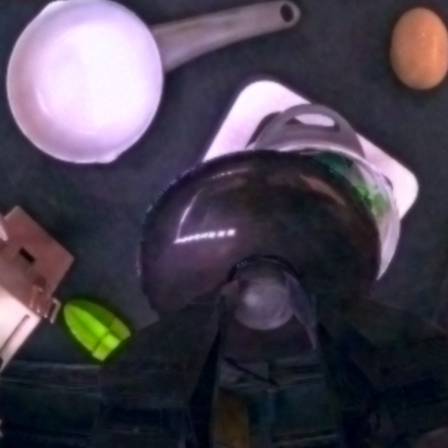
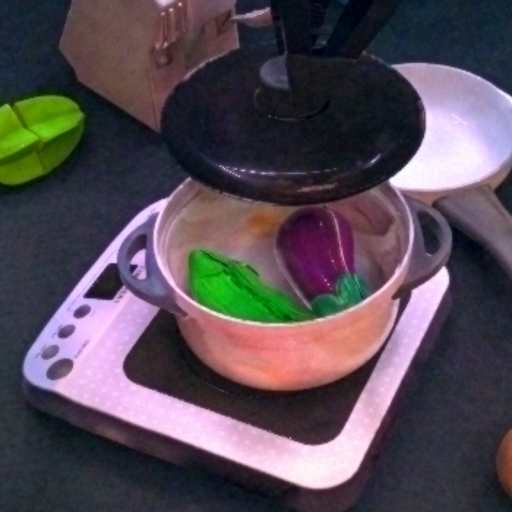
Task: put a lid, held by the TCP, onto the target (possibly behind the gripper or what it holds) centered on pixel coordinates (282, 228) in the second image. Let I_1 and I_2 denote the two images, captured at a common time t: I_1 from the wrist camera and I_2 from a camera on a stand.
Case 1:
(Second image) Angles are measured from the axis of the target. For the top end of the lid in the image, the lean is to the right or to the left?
right
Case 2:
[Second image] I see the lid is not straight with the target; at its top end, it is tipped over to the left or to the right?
It is tipped to the right.
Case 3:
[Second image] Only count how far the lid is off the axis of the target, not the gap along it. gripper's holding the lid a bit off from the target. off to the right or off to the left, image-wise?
to the right
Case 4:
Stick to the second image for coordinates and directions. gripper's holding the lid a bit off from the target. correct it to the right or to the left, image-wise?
to the left
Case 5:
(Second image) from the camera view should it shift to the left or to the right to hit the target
to the left
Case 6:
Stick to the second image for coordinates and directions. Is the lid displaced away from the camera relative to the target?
Yes
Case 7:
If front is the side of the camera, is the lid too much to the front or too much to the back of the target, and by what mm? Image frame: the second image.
Too much to the back, 29.1 mm.
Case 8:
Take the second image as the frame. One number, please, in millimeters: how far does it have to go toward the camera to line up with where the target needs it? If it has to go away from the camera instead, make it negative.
+29.1 mm
